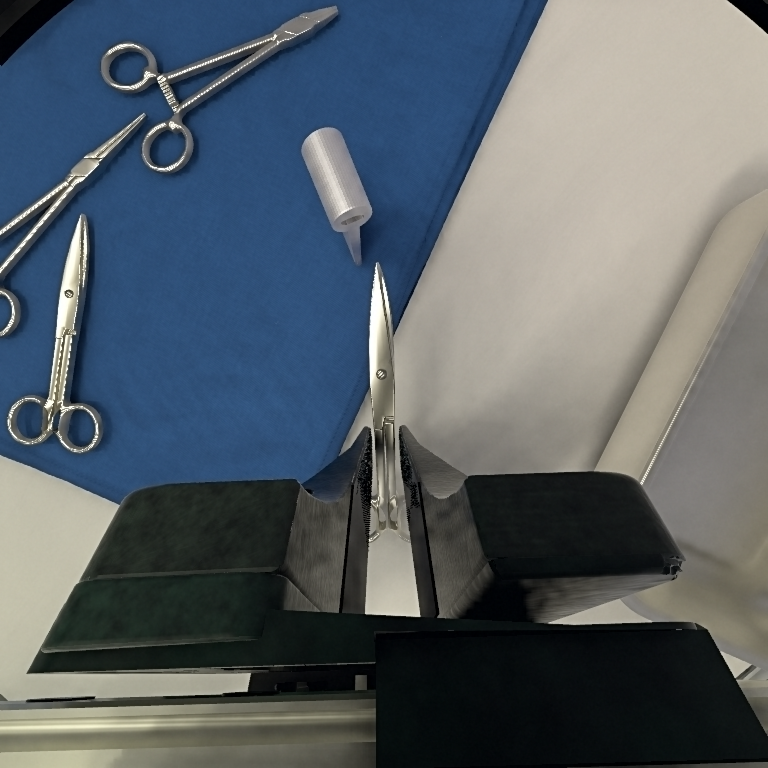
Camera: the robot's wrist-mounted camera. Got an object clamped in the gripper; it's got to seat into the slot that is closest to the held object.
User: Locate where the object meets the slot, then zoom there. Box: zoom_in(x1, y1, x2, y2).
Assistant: zoom_in(310, 180, 480, 350)
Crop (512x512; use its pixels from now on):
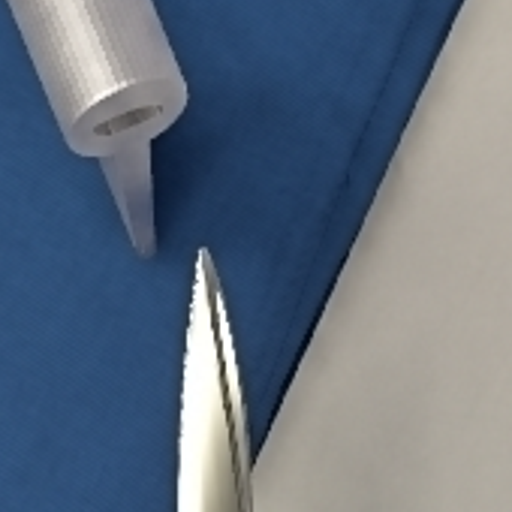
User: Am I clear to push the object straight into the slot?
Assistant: Not yet. Swing the object's rear end 21° to the right and 11° toward the viewer, pivoting on its leading end. Shift the object 3 mm to the left. Then guide it straight in.
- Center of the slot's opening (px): (128, 120)
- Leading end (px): (203, 247)
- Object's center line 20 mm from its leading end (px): (209, 397)
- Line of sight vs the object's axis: 85°
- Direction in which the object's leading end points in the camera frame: [-0.04, -0.96, -0.27]
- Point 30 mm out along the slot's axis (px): (213, 328)
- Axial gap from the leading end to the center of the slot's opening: 19 mm
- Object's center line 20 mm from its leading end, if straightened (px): (259, 384)
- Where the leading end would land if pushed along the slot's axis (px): (148, 112)
